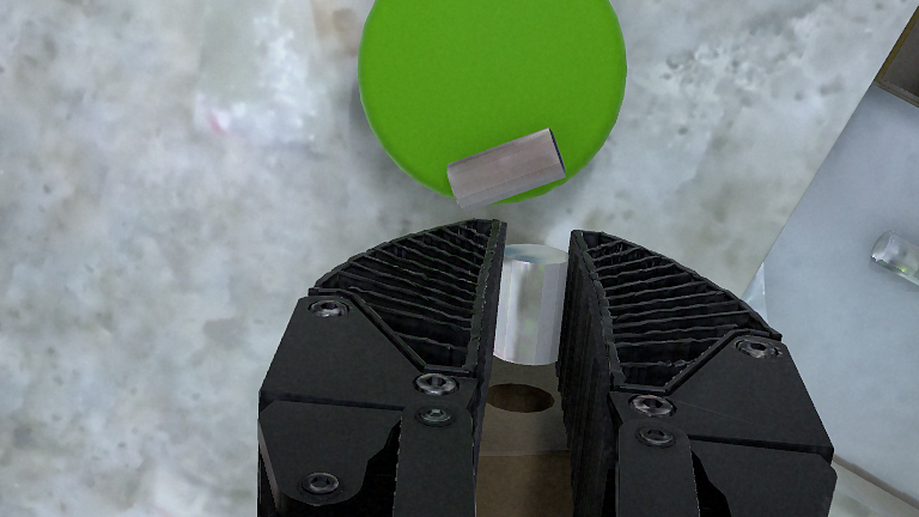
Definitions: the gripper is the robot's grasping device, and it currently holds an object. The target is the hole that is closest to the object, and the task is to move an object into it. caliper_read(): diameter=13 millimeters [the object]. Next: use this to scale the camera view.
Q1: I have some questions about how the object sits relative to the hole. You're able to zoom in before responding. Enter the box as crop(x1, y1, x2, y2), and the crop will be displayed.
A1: crop(410, 170, 680, 440)
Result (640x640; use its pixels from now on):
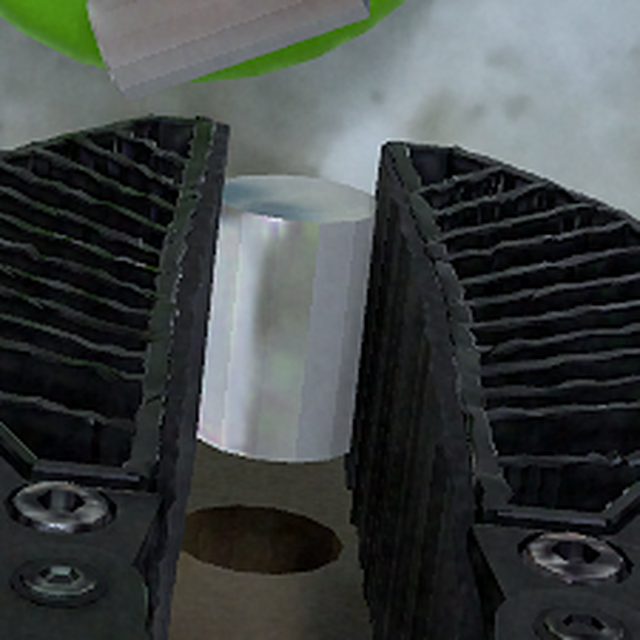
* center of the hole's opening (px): (256, 538)
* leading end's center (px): (273, 435)
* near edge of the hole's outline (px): (252, 573)
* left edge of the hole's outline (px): (169, 529)
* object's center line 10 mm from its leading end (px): (286, 311)
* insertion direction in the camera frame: [-0.07, 0.96, 0.27]
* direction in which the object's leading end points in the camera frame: [-0.08, 0.96, 0.27]
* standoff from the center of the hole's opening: 10 mm
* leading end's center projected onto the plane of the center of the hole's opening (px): (262, 551)
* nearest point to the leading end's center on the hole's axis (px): (266, 424)
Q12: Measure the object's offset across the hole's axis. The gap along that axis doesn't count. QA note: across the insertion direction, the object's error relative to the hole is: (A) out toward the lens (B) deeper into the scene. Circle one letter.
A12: A
